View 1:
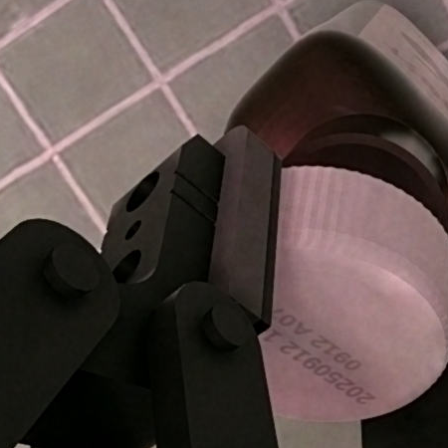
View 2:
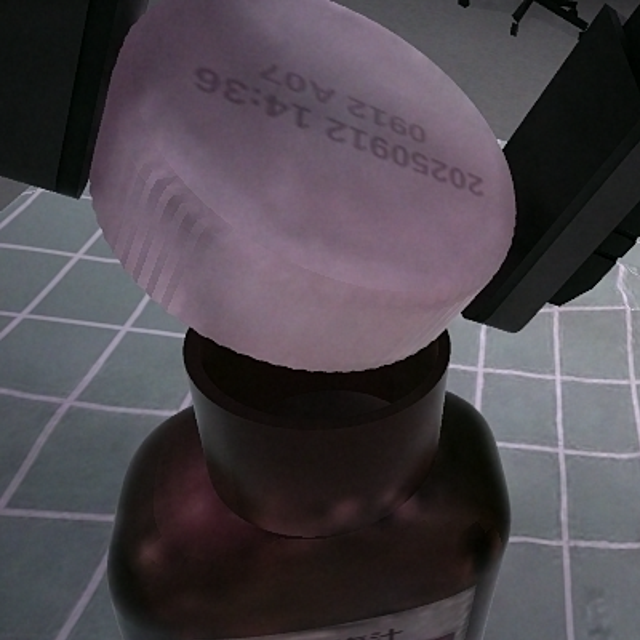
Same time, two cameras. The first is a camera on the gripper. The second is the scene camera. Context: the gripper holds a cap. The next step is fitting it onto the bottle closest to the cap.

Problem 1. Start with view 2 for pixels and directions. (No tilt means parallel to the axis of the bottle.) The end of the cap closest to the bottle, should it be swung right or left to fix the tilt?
It should be swung right.

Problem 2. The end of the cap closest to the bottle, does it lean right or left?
It leans left.

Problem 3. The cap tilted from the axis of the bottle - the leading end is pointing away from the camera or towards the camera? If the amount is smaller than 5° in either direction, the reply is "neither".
Away

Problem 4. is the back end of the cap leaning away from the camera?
no

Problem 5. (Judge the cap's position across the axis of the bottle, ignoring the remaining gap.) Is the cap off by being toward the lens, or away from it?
Toward the lens, 1.8 mm.

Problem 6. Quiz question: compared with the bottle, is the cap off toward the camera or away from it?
Toward it

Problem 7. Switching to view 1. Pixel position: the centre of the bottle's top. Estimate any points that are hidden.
(352, 231)

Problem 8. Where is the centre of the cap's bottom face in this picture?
(323, 267)

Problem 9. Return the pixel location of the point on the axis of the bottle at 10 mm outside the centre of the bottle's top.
(346, 247)

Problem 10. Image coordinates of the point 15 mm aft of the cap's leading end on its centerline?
(312, 341)

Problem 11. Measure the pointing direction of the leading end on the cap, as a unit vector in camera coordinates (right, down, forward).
[0.09, -0.73, 0.68]

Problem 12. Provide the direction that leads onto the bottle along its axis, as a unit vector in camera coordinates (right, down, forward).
[0.10, -0.33, 0.94]

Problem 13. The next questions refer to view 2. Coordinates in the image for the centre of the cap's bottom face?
(306, 217)

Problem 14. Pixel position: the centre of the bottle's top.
(326, 339)

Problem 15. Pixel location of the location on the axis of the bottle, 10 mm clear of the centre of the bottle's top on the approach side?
(325, 282)

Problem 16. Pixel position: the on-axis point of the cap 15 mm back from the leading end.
(354, 135)

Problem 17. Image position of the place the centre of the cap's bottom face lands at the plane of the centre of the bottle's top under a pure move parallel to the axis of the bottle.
(312, 348)

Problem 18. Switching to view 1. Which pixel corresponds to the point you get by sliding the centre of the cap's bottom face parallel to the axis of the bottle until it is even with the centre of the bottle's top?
(337, 230)
